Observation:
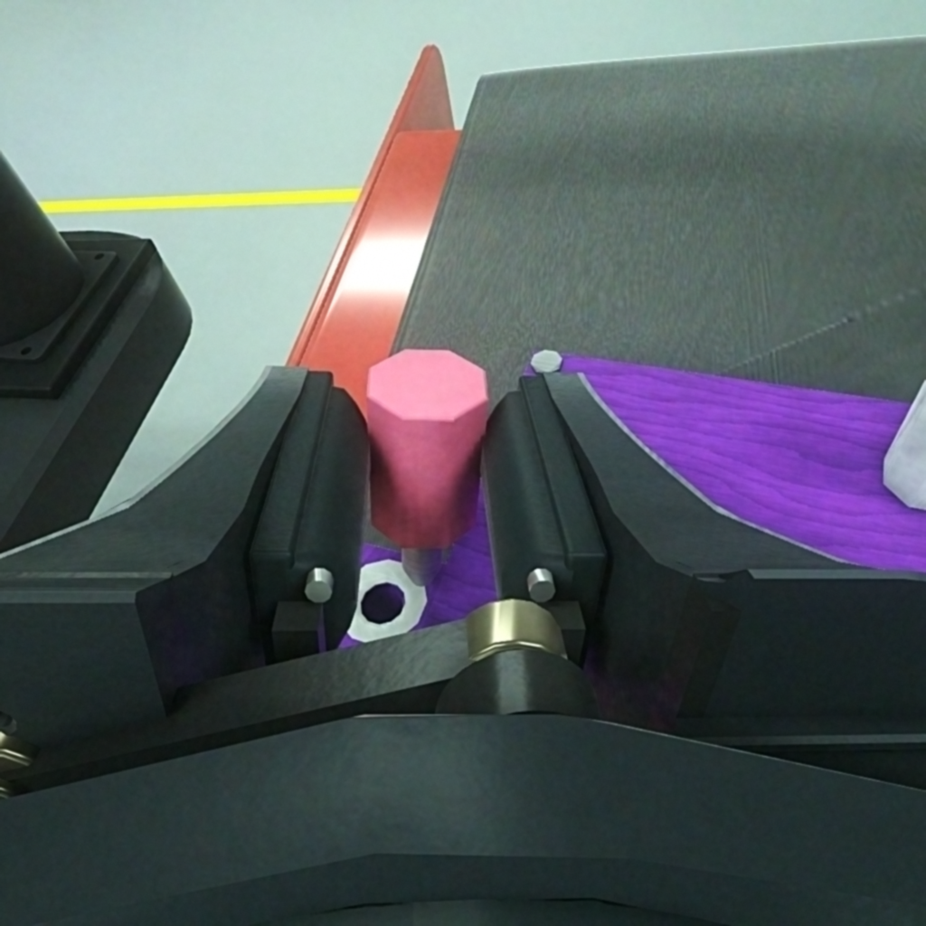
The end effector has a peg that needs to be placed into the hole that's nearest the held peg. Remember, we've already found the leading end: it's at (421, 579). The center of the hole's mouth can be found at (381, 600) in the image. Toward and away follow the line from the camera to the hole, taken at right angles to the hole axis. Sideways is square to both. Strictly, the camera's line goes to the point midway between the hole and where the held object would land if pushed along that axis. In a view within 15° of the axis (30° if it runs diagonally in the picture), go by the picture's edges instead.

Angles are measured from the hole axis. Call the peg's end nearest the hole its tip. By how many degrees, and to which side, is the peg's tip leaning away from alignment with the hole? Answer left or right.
16 degrees, left
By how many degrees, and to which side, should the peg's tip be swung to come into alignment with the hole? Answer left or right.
16 degrees, right
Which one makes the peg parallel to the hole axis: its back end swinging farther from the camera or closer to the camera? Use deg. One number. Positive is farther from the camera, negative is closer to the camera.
-5
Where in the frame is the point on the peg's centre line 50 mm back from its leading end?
(427, 381)
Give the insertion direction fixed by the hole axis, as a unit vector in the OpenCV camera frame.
[0.15, 0.59, 0.79]
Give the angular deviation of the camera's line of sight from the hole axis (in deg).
30 deg
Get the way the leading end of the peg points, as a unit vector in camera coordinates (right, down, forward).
[-0.06, 0.74, 0.67]
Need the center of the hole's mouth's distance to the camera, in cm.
15.4 cm
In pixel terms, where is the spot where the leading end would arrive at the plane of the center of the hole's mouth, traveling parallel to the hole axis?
(425, 589)
